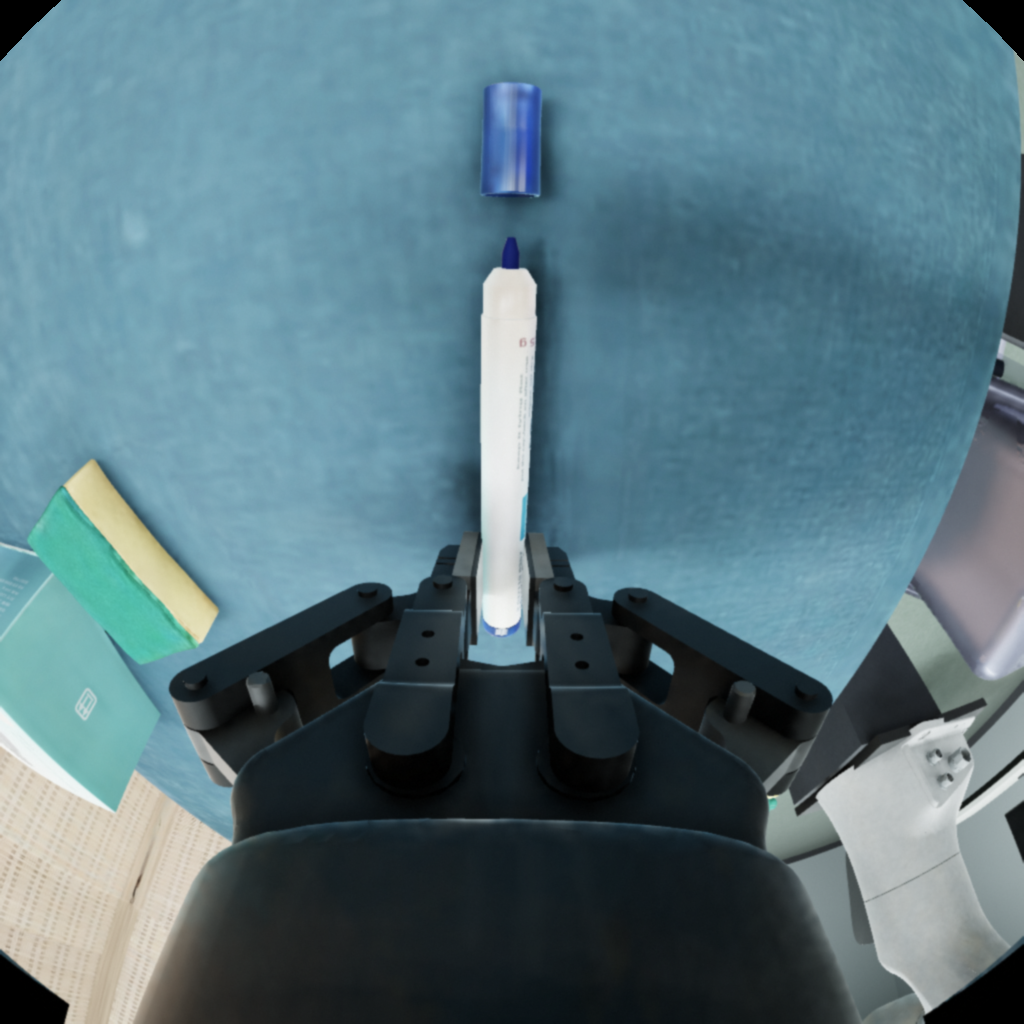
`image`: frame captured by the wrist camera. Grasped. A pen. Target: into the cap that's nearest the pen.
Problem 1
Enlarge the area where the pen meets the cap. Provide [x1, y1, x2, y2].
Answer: [430, 130, 660, 360]
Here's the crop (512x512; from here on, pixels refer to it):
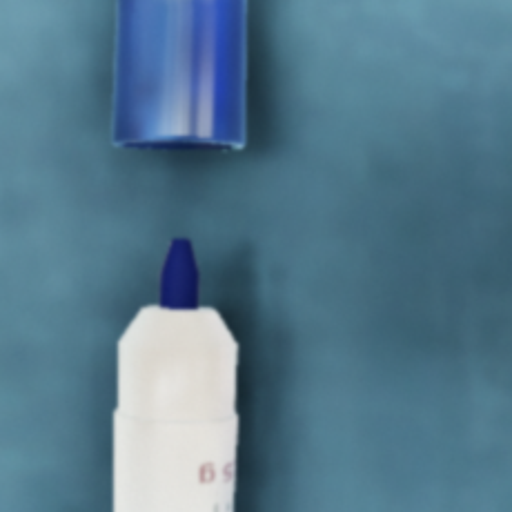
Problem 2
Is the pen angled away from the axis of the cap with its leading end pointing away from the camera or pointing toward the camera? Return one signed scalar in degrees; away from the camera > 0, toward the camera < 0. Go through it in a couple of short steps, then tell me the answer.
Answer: If it were straight, the pen would be seen about 91° from end-on
It's seen about 90° from end-on
Its rear end leans 91 - 90 = 1° toward the camera, so its leading end points away from the camera
So: 1
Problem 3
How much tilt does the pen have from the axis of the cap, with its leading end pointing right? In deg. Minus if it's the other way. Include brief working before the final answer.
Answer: Leading end at (181, 238)
20 mm back along its center line: (176, 410)
If it were straight, that would be at (177, 410)
The difference has a component of 1.7 px left
At about 8.81 px/mm, that's 1.7 / 8.81 = 0.2 mm
Its rear end leans asin(0.2 / 20) = 1° that way, so its leading end points right
So: 1
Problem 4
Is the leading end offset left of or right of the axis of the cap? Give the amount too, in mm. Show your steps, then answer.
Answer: Leading end at (181, 238), cap at (178, 145)
Gap along the axis ≈ 11.3 mm
Pushed straight in, it lands at (183, 140)
Its miss has a component of 4.5 px right
Scale that way ≈ 9.08 px/mm
Offset = 4.5 / 9.08 = 0.5 mm
So: Right, 0.5 mm
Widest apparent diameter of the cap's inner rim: 121 px
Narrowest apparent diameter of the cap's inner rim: 8 px
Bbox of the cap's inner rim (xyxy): [117, 141, 238, 149]
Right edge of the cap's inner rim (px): (239, 147)
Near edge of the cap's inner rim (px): (178, 141)
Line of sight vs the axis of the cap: 86 deg
